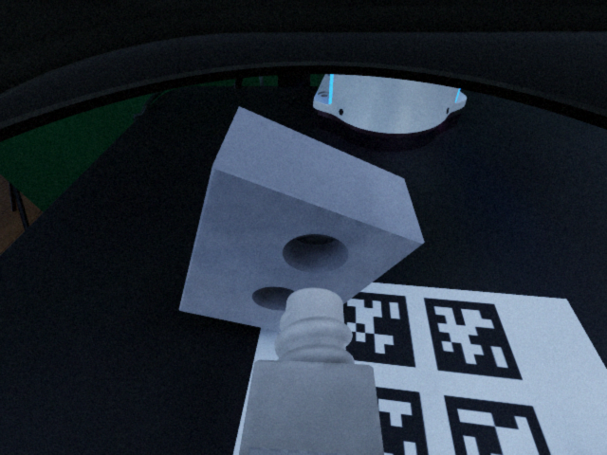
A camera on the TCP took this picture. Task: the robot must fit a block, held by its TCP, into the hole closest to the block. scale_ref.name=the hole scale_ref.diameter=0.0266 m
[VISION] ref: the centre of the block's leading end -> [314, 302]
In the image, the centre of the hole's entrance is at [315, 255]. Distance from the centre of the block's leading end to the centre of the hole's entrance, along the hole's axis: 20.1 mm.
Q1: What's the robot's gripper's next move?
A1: Swing the block's tail end 4.3° farther from the camera, pivoting on its leading end. Shift the block 1 mm closer to the camera. Then push it straight in.

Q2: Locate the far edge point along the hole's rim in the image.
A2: [314, 272]

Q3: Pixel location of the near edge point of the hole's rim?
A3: [315, 234]

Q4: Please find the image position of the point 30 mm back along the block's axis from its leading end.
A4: [312, 399]

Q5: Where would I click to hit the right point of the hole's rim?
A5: [348, 256]

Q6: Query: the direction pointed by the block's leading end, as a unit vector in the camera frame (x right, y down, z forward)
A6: [0.05, -0.70, 0.72]

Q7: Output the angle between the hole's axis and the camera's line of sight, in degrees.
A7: 54.4°

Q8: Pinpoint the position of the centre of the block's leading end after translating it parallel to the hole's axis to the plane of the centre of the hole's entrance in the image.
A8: [315, 256]
